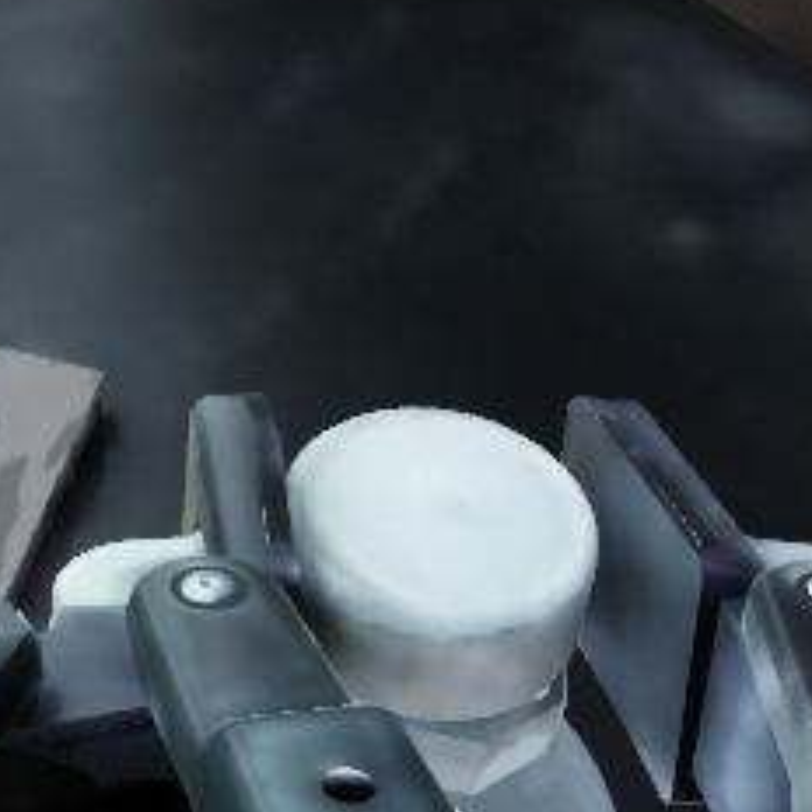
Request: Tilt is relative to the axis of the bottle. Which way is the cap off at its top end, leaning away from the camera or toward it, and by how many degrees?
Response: Away from the camera, 1.9°

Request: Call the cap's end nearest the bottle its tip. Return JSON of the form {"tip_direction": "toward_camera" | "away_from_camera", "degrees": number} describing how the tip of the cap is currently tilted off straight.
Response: {"tip_direction": "toward_camera", "degrees": 1.9}

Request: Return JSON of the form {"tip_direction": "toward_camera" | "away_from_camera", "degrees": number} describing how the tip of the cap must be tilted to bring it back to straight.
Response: {"tip_direction": "away_from_camera", "degrees": 1.9}

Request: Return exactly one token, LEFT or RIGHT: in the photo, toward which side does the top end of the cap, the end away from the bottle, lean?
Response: LEFT

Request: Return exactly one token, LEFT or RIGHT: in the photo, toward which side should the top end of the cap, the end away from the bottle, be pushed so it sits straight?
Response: RIGHT

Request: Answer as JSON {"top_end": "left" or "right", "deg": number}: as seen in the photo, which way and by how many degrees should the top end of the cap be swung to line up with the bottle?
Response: {"top_end": "right", "deg": 2.4}

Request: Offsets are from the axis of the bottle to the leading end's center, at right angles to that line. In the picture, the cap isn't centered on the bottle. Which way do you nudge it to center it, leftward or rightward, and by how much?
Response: Rightward, 3.1 mm

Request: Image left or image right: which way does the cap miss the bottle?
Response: Image left
